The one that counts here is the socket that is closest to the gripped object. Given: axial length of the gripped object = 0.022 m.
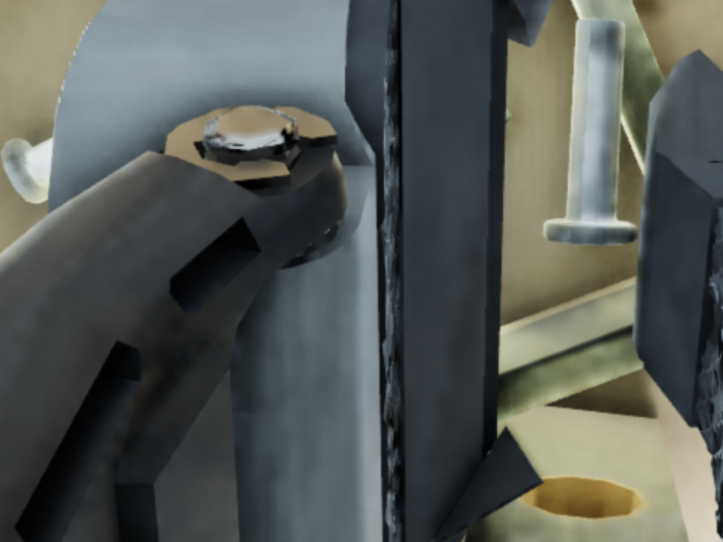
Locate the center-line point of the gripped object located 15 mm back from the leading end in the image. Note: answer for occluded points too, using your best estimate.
(597, 92)
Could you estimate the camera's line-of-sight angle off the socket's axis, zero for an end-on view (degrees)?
72°
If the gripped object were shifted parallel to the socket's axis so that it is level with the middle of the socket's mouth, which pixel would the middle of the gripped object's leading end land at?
(560, 496)
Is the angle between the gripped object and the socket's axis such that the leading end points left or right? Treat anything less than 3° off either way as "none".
right
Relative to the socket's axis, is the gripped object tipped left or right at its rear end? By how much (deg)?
left, 4°
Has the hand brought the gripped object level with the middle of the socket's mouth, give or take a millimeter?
no
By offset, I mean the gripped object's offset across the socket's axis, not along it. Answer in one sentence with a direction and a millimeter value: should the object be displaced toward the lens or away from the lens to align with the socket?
It should be displaced 0.7 mm away from the lens.
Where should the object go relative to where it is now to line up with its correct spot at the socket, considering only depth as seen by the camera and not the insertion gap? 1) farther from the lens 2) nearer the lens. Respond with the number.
1
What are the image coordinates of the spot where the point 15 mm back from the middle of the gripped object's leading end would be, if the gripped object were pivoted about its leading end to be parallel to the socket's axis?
(606, 93)
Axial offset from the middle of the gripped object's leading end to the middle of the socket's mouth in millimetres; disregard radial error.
25.4 mm
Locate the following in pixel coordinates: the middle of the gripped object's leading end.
(590, 240)
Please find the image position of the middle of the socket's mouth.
(581, 496)
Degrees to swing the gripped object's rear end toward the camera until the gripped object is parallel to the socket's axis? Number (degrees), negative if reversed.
0
